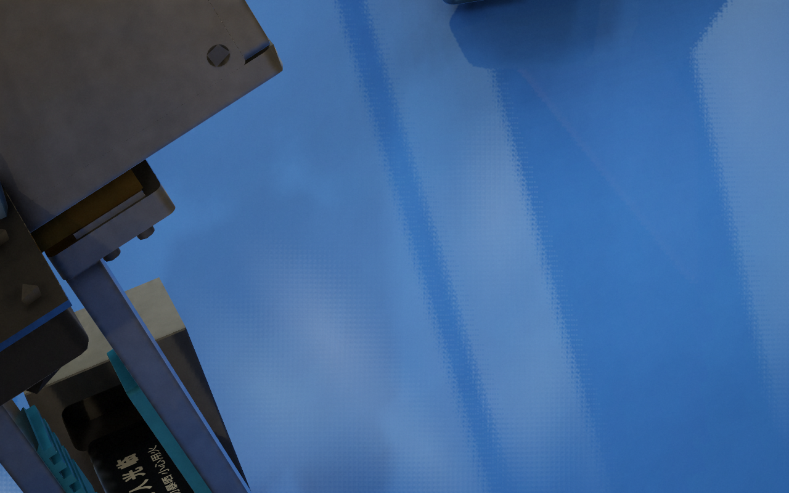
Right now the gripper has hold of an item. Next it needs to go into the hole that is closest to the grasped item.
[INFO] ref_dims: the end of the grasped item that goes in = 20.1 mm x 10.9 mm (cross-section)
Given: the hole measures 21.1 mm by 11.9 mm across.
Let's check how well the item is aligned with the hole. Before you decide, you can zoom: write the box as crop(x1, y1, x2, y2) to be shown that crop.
crop(0, 223, 270, 493)
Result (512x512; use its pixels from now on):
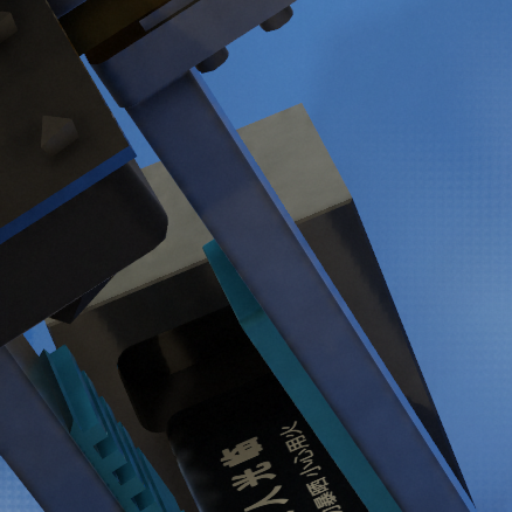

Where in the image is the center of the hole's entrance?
[210, 363]

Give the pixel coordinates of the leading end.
[249, 417]

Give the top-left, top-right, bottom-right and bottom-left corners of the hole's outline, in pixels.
[110, 354], [274, 286], [308, 371], [146, 439]

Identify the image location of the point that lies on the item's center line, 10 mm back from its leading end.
[270, 460]

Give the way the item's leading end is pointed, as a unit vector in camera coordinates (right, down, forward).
[-0.33, -0.45, 0.83]

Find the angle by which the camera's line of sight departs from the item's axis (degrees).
35

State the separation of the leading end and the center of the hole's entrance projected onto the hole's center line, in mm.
3

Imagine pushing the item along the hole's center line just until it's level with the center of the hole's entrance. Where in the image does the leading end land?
[245, 408]

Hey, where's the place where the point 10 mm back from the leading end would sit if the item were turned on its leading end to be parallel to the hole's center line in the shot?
[261, 447]

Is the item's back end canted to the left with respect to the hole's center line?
No

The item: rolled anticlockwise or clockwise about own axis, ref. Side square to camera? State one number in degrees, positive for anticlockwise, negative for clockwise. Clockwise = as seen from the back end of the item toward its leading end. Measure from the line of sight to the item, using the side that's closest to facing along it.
-4

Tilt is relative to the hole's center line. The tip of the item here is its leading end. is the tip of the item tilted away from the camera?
no

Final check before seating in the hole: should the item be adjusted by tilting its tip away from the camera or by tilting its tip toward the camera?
It should be adjusted by tilting its tip 12° away from the camera.

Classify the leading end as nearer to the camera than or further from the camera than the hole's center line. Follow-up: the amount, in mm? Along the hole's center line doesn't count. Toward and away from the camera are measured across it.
7 mm further

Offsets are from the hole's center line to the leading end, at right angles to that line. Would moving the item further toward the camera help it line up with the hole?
Yes

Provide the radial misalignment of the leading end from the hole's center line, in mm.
7
